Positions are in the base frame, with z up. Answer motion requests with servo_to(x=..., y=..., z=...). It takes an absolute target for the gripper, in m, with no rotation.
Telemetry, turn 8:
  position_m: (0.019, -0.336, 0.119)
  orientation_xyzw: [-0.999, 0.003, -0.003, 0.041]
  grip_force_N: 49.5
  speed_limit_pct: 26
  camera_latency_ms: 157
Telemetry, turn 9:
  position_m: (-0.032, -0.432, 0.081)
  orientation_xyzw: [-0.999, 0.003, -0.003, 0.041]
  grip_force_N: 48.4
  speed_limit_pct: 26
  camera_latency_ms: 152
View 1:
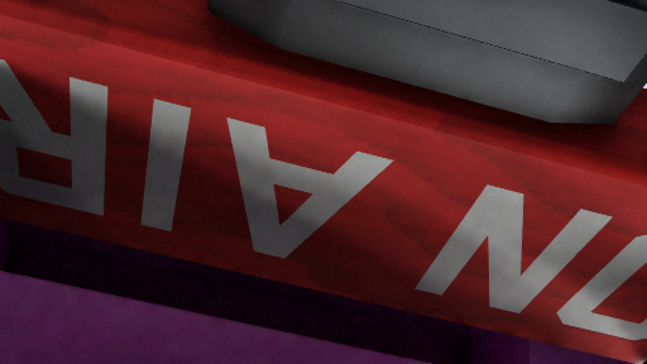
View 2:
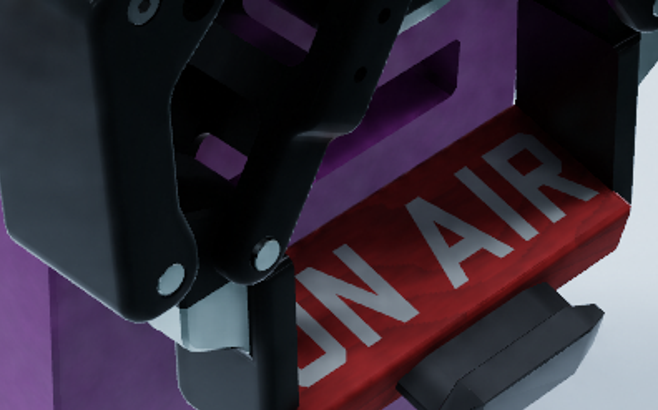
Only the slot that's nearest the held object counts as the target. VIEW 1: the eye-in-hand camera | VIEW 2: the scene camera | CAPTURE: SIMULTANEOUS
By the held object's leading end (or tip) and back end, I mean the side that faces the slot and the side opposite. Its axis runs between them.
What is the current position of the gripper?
(-0.032, -0.432, 0.081)
